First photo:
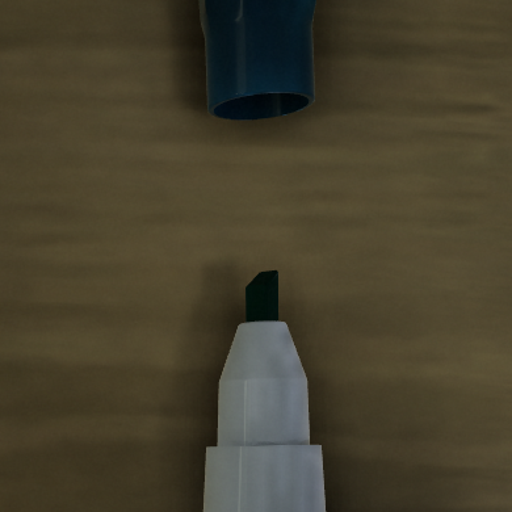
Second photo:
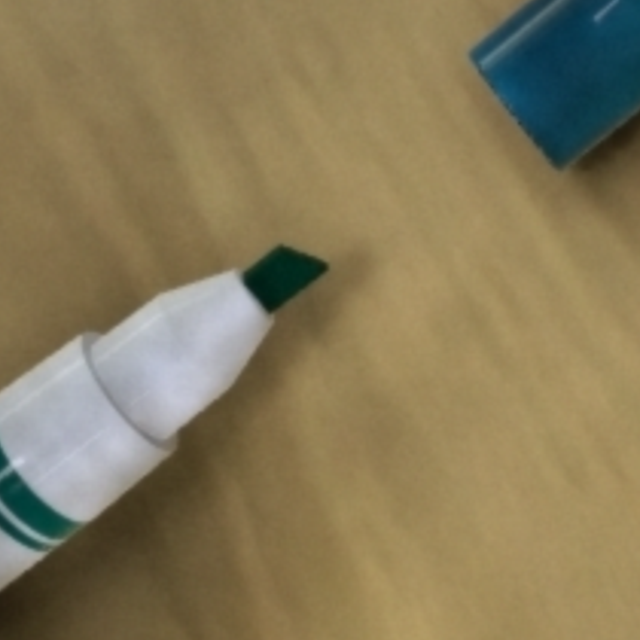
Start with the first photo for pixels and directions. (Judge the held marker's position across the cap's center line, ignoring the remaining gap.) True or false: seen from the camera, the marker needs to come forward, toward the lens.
False

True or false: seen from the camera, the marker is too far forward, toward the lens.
True

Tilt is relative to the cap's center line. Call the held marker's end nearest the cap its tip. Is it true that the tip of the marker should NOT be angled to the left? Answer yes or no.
no

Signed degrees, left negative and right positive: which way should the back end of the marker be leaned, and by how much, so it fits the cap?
+2°

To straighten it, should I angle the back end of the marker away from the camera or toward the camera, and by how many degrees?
Away from the camera, 2 degrees

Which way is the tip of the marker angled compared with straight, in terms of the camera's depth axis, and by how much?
Away from the camera, 2°
